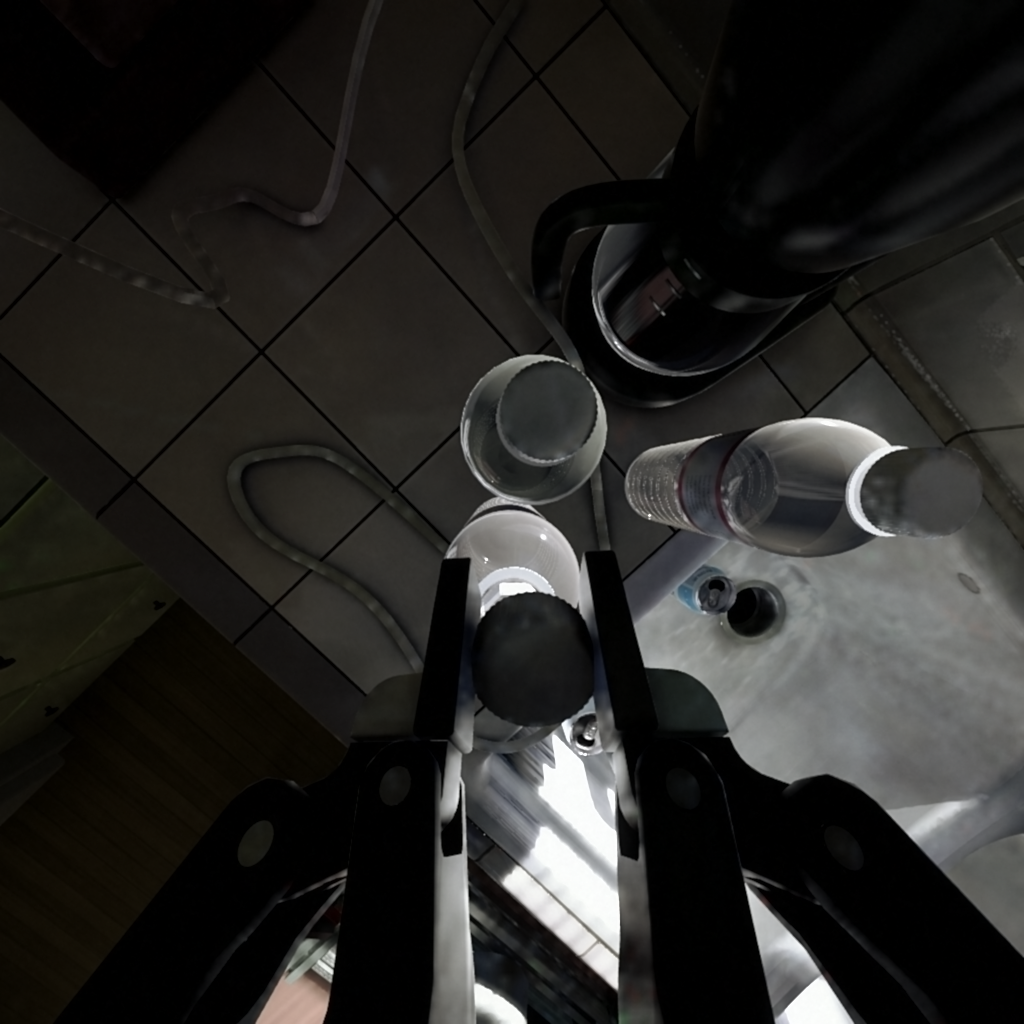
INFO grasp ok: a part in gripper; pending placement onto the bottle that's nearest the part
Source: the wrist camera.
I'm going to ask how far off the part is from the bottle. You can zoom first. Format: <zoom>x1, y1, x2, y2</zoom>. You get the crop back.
<zoom>430, 490, 640, 700</zoom>
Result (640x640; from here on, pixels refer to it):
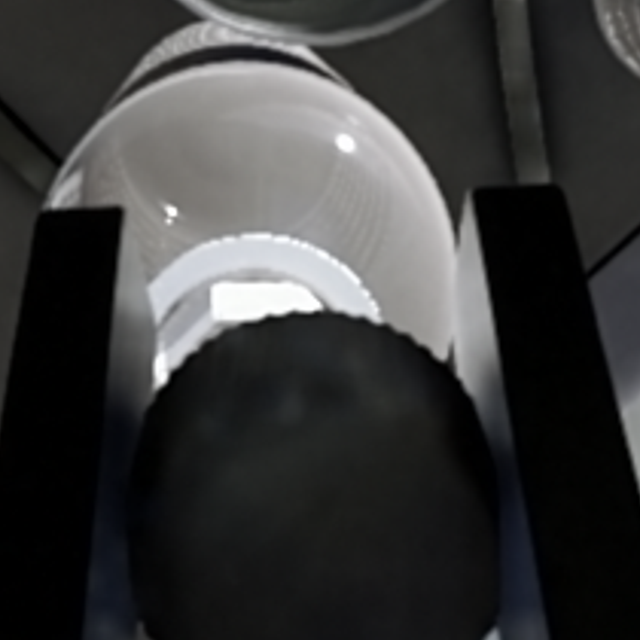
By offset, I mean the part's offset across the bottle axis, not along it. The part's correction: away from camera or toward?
Away from the camera.
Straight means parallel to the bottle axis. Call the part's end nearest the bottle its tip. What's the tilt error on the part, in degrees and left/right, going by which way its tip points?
5° right
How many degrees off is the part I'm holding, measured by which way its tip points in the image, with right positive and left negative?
5°
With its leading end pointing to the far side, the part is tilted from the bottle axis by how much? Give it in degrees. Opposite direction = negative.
-5
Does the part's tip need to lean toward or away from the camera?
It needs to lean away from the camera.
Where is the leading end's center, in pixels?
[312, 473]
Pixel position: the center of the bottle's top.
[257, 412]
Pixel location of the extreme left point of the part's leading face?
[135, 491]
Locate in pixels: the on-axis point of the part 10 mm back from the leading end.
[315, 551]
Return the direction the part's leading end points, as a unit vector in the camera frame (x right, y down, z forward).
[0.03, -0.20, 0.98]
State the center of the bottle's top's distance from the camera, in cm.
11.5 cm
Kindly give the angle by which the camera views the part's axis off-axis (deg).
33°
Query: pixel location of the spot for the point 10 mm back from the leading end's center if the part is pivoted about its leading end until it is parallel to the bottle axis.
[325, 539]
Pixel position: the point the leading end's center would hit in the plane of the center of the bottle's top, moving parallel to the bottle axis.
[291, 368]
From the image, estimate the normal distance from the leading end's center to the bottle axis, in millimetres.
6.0 mm
